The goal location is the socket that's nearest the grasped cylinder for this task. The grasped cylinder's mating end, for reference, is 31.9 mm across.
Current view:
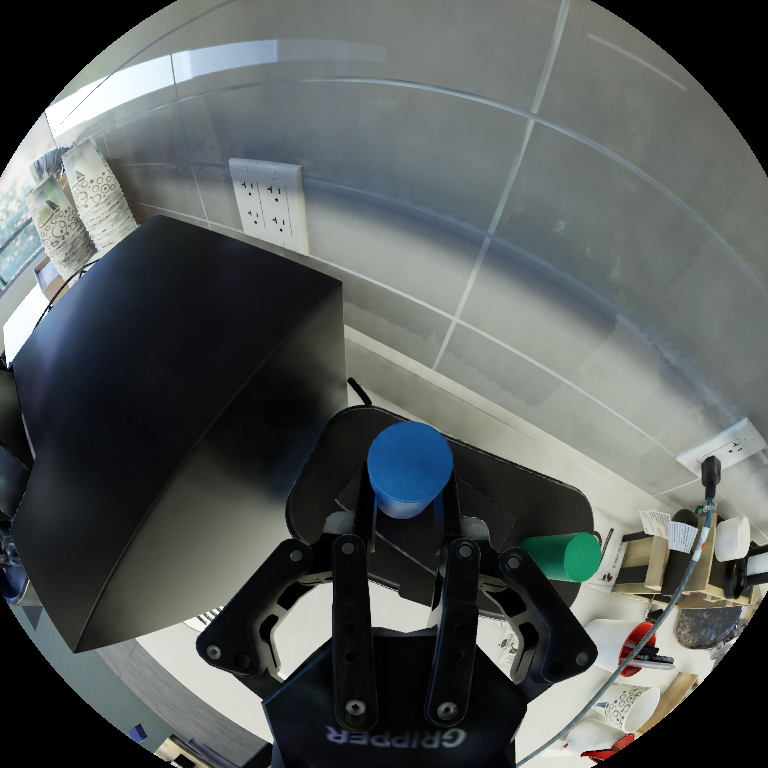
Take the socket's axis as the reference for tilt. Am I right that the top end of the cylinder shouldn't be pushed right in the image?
No
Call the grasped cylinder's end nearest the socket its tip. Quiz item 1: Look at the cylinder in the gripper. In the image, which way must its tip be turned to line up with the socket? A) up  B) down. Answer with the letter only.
A
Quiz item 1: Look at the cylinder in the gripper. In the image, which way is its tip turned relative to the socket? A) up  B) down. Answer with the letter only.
B
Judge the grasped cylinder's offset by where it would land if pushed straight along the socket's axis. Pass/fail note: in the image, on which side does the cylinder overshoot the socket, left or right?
Right
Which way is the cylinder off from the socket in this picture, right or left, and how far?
Right, 2 mm
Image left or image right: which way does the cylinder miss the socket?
Image right
